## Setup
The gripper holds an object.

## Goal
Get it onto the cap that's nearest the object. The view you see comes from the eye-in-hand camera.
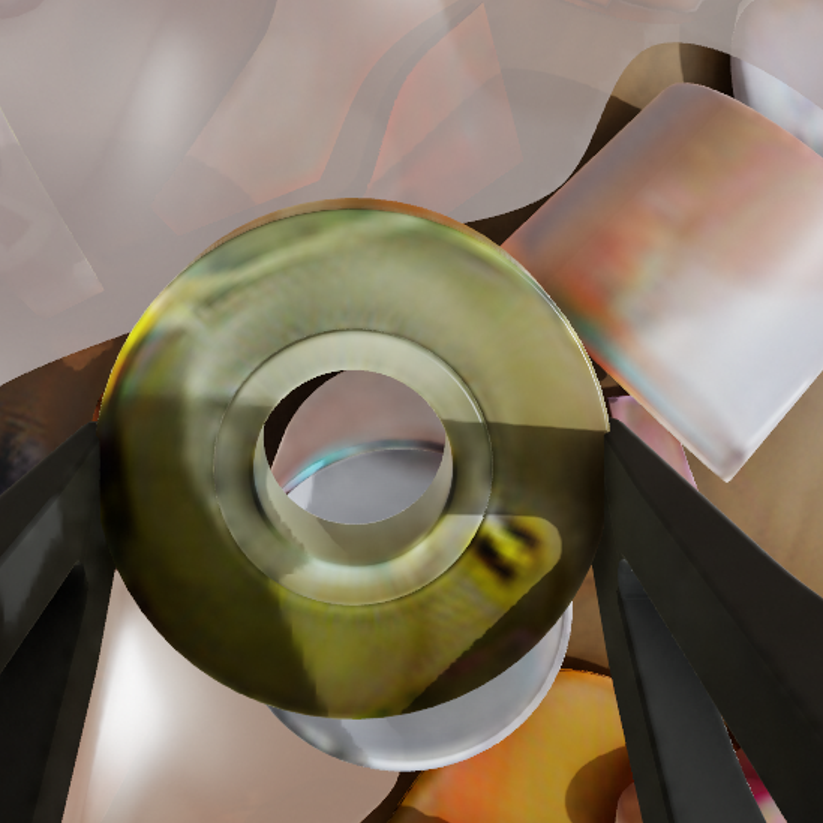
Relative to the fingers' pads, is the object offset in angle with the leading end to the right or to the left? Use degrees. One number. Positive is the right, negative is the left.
0
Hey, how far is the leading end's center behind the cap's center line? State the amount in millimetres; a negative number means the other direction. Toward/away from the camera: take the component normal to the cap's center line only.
-24.3
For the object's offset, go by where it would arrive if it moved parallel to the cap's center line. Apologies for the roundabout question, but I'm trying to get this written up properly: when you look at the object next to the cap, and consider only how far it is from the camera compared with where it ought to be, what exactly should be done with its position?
Move it farther from the camera
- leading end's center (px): (354,433)
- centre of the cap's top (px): (402,608)
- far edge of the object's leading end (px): (357,664)
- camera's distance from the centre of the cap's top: 12.9 cm
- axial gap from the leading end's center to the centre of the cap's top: 3.8 mm
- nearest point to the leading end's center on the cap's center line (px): (403,627)
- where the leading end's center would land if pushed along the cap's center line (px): (355,420)
